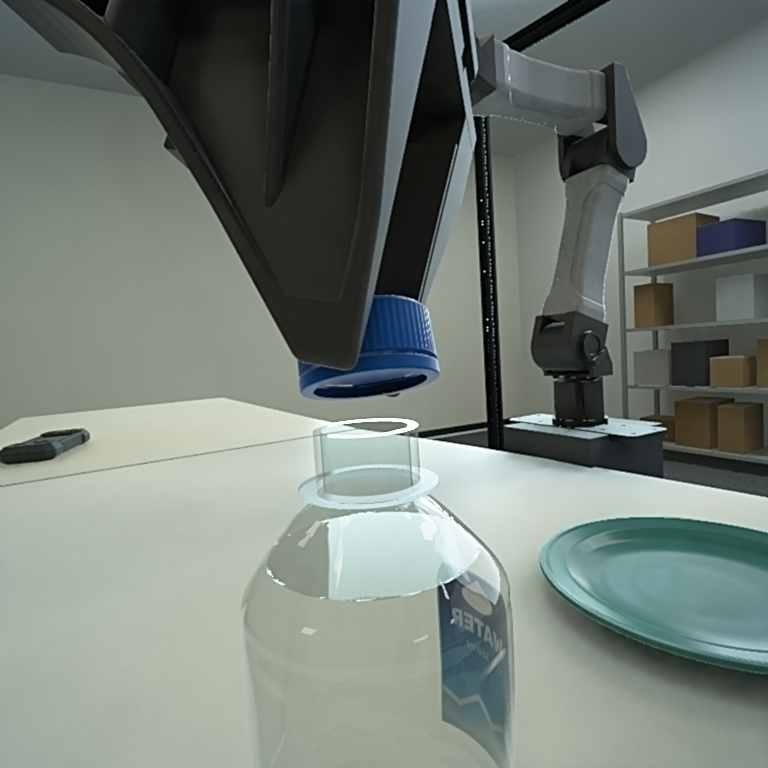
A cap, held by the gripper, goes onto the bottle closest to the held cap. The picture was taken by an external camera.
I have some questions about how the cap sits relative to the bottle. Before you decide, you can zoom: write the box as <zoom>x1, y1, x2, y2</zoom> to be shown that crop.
<zoom>240, 250, 500, 510</zoom>
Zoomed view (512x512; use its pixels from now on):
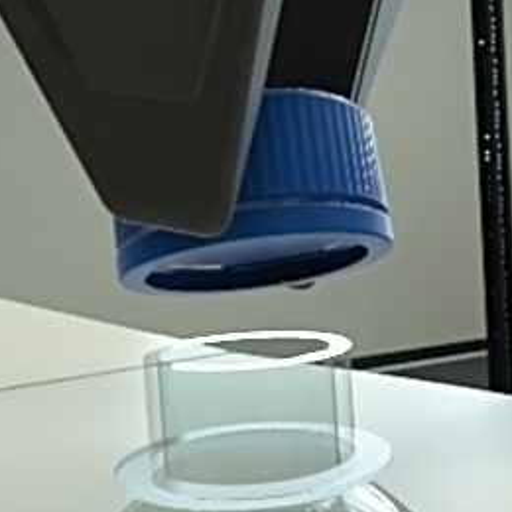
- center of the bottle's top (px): (246,349)
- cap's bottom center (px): (257,268)
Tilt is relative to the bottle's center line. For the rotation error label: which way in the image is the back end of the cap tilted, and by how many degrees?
Left, 3.8°
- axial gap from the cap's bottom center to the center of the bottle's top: 0.96 cm
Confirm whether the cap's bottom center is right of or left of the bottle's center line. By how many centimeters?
0.18 cm right
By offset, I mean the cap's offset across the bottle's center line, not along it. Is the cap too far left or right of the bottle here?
right
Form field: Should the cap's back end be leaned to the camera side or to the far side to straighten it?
The back end should be leaned 15.2° to the camera side.
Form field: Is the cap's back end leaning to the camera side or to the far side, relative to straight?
The back end leans 15.2° to the far side.
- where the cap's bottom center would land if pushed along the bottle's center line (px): (263,355)
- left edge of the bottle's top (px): (142,356)
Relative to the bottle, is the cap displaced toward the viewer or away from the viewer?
Toward the viewer
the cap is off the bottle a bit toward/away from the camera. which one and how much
toward, 5.4 mm
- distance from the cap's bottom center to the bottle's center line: 0.56 cm
